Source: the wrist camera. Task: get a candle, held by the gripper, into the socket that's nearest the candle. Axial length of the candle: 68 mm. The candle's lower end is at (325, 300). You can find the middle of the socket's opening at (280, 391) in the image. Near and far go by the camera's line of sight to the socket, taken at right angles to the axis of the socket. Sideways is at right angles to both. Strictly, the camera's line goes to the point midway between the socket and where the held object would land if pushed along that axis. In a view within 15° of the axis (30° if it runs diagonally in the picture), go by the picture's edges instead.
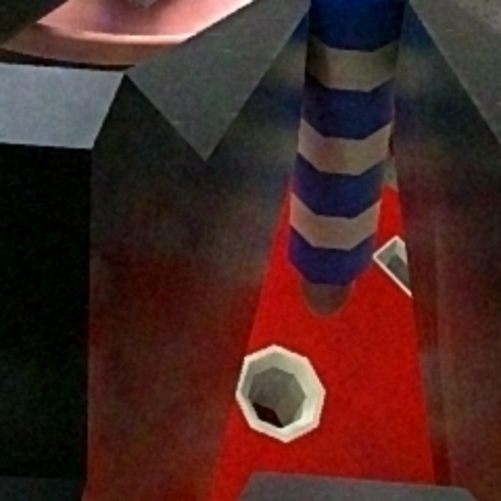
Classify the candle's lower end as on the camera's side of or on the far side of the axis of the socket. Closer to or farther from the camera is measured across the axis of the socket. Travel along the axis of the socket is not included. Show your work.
Bottom at (325, 300), socket at (280, 391)
Gap along the axis ≈ 19.9 mm
Pushed straight in, it lands at (283, 375)
Its miss has a component of 14.9 px away from the camera
Scale that way ≈ 5.86 px/mm
Offset = 14.9 / 5.86 = 2.5 mm
Answer: far side
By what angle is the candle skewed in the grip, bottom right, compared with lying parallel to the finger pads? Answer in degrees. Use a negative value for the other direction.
0
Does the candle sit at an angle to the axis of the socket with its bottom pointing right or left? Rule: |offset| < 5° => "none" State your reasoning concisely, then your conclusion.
Bottom at (325, 300)
50 mm back along its center line: (352, 37)
If it were straight, that would be at (460, 61)
The difference has a component of 104.2 px left
At about 8.13 px/mm, that's 104.2 / 8.13 = 12.8 mm
Its tail end leans asin(12.8 / 50) = 15° that way, so its bottom points right
Answer: right
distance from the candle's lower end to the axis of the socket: 2.7 mm
